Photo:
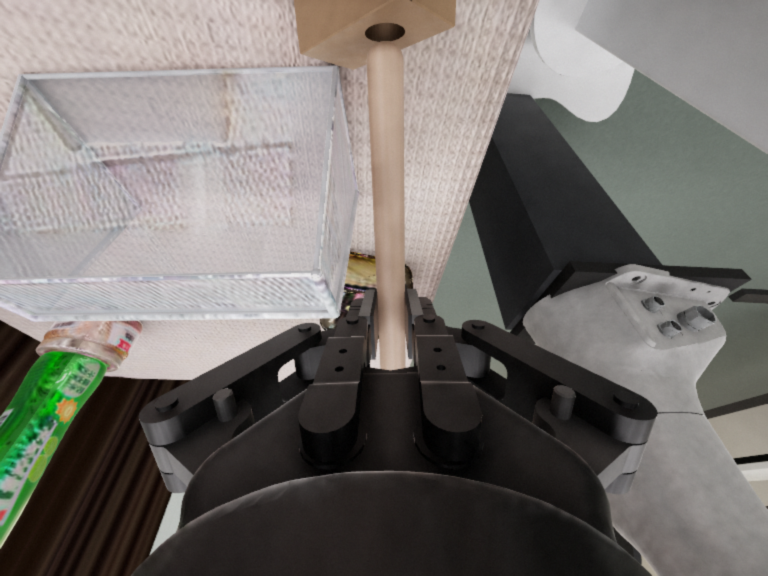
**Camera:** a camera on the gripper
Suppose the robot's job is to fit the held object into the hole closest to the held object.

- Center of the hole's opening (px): (384, 33)
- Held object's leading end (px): (384, 45)
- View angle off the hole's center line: 69 degrees
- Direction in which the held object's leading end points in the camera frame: [-0.03, -0.94, -0.33]
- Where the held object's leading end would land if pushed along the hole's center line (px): (384, 30)
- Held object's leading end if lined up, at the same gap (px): (385, 47)
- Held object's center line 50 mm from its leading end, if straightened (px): (388, 176)
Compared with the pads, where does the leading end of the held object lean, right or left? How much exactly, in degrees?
0 degrees
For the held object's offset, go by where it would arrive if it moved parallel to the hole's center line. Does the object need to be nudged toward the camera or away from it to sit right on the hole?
Away from it
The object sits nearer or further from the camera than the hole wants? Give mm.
Nearer, 2 mm.
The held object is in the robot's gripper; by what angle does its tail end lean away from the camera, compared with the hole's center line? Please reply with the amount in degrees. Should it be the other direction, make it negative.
-1
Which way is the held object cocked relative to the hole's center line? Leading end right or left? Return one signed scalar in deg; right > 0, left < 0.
0
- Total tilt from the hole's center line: 1 degree
